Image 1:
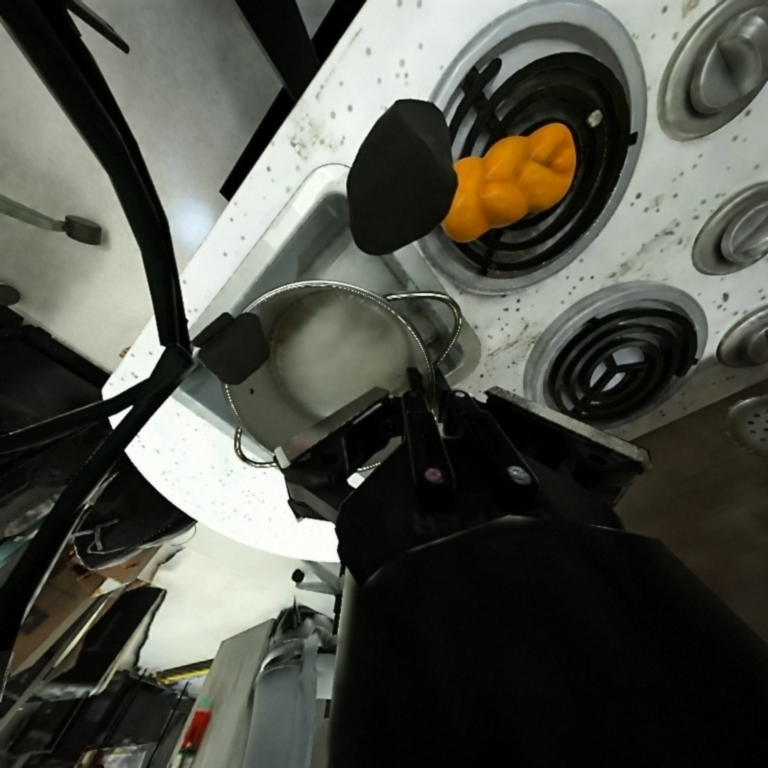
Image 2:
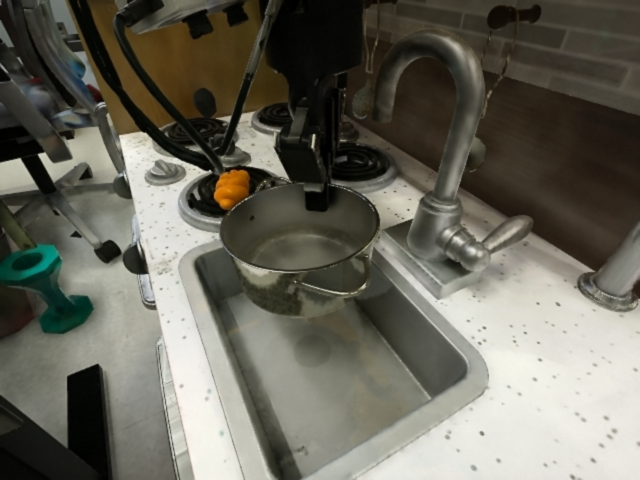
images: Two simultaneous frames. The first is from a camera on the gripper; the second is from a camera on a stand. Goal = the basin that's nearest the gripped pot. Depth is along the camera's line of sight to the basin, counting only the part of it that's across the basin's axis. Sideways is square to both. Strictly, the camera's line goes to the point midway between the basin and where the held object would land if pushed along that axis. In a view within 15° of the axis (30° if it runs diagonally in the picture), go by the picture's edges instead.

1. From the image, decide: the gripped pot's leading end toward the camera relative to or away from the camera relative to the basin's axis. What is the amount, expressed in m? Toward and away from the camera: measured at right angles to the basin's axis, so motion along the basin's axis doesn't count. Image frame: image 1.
toward, 0.0262 m
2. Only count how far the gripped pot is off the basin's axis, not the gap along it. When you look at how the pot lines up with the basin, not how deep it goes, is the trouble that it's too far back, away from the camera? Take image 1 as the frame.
No
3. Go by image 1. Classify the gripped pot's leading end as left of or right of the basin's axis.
right
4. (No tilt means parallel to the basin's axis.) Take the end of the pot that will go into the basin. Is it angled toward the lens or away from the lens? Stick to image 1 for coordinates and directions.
Away from the lens
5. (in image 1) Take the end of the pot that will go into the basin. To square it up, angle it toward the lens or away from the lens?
Toward the lens
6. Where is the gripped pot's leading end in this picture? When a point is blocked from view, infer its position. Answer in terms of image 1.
(343, 361)
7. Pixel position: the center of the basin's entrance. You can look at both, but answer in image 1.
(313, 371)
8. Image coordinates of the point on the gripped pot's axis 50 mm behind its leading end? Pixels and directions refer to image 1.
(333, 387)
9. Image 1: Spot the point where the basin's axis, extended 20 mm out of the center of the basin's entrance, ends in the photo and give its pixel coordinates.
(307, 382)
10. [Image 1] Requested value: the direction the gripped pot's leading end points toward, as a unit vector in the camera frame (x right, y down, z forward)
[-0.01, -0.42, 0.91]
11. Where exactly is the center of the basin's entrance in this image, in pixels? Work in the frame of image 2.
(311, 304)
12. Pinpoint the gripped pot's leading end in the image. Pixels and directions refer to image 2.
(305, 273)
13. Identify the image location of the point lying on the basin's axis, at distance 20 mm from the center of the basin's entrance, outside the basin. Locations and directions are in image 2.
(311, 289)
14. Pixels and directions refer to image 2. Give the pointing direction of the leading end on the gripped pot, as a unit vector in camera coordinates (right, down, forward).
[0.05, 0.79, 0.61]
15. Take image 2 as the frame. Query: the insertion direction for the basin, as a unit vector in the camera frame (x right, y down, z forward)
[0.00, 0.77, 0.64]
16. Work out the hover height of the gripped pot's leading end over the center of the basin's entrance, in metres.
0.0070 m
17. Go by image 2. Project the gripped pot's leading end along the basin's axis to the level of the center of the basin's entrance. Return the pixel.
(305, 278)
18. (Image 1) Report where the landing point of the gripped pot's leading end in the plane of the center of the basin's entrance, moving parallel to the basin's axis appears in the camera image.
(345, 358)
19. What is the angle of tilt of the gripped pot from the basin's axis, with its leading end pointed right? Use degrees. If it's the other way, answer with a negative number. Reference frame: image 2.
3
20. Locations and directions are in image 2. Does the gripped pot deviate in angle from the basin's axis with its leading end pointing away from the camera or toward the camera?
toward
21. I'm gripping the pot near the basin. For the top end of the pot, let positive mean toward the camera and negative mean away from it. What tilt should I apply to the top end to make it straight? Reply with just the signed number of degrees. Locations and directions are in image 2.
3
